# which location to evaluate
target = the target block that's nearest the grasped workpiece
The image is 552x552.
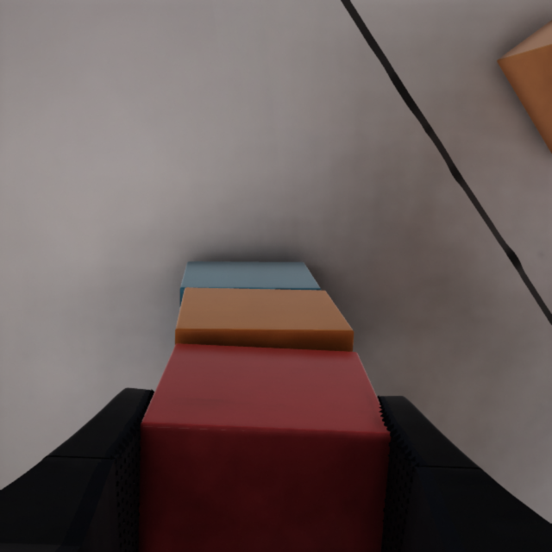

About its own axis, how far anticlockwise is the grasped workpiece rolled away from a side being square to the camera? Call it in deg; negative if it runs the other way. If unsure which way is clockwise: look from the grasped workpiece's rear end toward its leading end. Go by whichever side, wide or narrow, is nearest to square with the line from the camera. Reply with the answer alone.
-3
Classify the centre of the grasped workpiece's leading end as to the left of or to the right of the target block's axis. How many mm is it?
Left, 0.6 mm
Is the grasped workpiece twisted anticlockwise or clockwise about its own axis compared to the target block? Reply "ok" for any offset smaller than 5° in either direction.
ok
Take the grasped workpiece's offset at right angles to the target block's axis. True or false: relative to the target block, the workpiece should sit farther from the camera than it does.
False
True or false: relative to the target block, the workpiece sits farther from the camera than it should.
True
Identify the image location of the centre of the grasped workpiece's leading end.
(262, 432)
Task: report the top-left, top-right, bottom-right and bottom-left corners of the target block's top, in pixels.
(172, 327), (355, 330), (344, 493), (171, 495)
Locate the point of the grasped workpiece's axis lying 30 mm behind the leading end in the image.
(261, 509)
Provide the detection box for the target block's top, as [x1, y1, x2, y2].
[171, 327, 355, 495]
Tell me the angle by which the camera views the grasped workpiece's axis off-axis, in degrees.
26°
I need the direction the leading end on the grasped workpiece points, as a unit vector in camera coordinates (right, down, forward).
[-0.02, -0.21, 0.98]
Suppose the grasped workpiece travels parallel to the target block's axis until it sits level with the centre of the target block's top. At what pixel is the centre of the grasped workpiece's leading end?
(261, 426)
